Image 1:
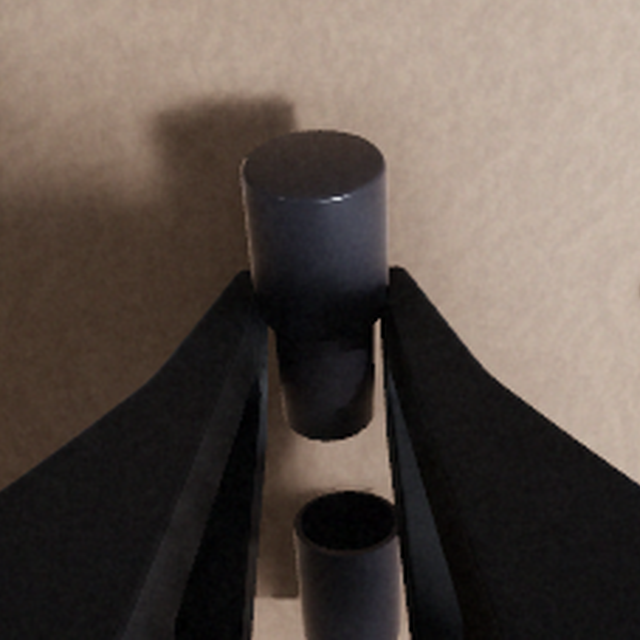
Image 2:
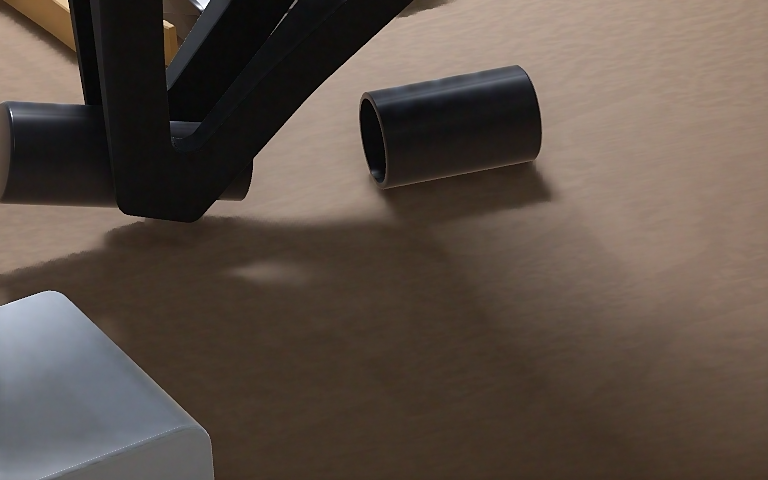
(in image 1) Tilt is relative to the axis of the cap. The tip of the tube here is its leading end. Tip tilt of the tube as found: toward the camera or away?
As found, the tip is tilted 14° away from the camera.

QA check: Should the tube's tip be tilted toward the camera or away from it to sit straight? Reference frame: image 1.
The tip should be tilted 14° toward the camera.

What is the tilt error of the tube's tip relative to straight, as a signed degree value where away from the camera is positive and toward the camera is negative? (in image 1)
+14°

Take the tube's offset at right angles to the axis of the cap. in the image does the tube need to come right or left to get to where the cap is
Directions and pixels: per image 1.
right

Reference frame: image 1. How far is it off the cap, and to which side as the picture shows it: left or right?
2.1 mm to the left

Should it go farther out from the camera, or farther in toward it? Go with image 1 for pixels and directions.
Farther out from the camera, 1.7 mm.
